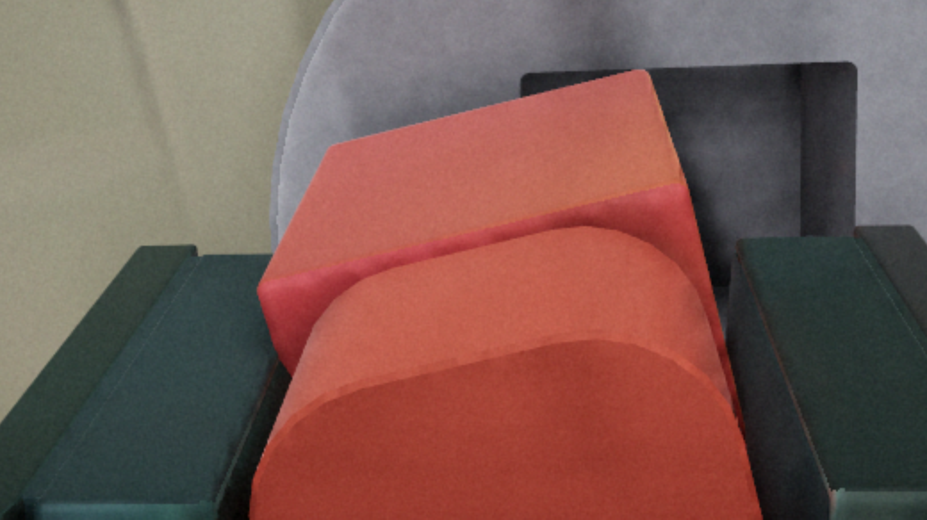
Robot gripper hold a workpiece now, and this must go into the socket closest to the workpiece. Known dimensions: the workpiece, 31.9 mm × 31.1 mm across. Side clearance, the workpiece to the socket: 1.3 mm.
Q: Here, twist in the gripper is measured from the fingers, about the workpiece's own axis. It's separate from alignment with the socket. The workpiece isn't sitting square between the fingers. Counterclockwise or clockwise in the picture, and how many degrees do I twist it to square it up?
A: Clockwise, 13°

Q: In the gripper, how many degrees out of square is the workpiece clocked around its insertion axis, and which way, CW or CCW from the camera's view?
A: 13° CCW

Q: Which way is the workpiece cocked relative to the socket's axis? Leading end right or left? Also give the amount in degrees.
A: 1 deg right

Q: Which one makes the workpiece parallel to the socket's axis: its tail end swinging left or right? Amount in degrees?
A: 1 deg right

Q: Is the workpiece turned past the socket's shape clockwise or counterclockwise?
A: counterclockwise

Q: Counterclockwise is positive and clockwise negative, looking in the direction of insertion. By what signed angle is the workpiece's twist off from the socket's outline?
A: +12°

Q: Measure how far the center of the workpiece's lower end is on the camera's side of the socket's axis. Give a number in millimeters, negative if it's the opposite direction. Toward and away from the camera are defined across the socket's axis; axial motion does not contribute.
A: +3.4

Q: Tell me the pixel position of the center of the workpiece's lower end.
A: (526, 263)

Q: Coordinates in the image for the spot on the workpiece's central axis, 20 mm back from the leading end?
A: (525, 341)

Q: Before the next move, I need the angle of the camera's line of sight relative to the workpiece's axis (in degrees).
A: 19

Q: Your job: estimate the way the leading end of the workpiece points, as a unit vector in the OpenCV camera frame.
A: [0.01, -0.24, 0.97]

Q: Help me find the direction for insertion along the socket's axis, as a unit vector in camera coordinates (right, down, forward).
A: [0.00, -0.24, 0.97]

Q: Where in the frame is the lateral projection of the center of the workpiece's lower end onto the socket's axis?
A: (702, 266)

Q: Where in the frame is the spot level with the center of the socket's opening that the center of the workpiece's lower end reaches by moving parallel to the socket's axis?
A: (526, 229)
